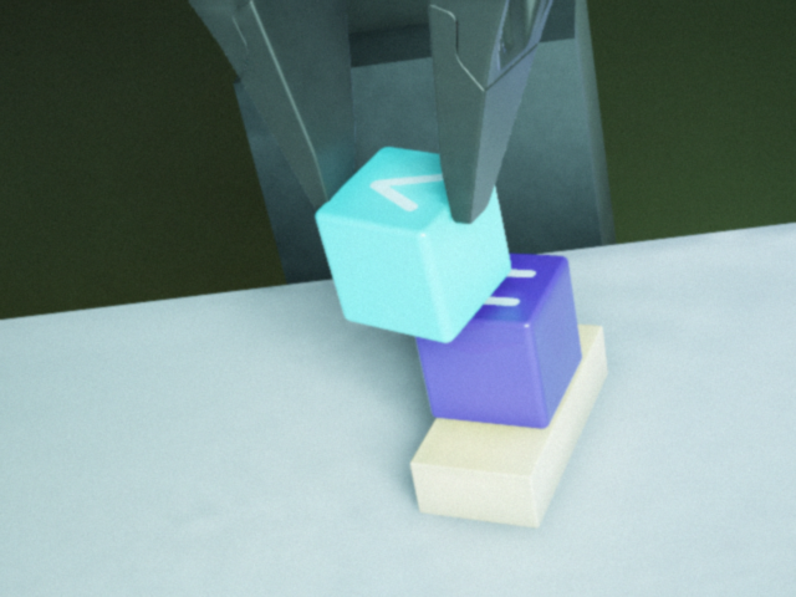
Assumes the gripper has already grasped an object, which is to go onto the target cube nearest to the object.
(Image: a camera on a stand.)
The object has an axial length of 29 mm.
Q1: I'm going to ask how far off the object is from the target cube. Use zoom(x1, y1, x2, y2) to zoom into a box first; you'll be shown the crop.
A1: zoom(230, 80, 660, 510)
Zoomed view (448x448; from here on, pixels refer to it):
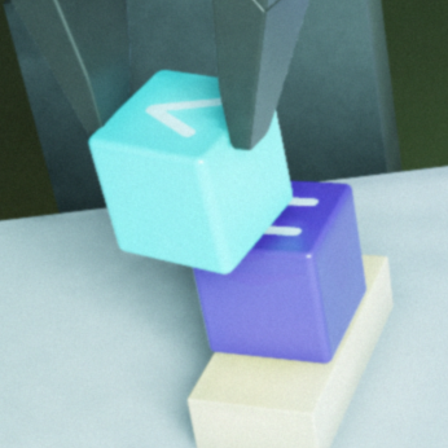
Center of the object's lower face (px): (207, 224)
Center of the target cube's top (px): (270, 213)
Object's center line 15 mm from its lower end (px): (193, 168)
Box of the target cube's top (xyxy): [183, 175, 354, 255]
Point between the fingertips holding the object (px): (187, 134)
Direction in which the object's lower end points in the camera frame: [0.21, 0.79, 0.58]
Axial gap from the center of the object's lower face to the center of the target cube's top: 1.9 mm
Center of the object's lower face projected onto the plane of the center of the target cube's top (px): (208, 232)
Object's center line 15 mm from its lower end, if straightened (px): (194, 165)
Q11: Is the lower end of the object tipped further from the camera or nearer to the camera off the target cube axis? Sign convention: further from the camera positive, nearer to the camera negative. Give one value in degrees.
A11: +4
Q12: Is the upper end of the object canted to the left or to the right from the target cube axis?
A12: Left
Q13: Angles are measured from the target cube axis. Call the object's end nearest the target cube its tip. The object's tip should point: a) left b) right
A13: a
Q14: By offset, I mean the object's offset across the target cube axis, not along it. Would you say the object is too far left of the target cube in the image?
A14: Yes
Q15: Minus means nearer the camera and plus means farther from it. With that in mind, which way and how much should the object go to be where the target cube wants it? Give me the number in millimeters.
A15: +2.8 mm
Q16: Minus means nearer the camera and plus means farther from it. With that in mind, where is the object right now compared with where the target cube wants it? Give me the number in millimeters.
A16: -2.8 mm
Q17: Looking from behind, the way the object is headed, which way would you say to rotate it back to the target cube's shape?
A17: Counterclockwise.
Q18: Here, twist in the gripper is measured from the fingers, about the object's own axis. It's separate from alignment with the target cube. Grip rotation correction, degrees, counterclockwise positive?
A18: +8°
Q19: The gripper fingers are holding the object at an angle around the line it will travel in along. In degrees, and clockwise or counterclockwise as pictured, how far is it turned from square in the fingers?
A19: 8 degrees, clockwise
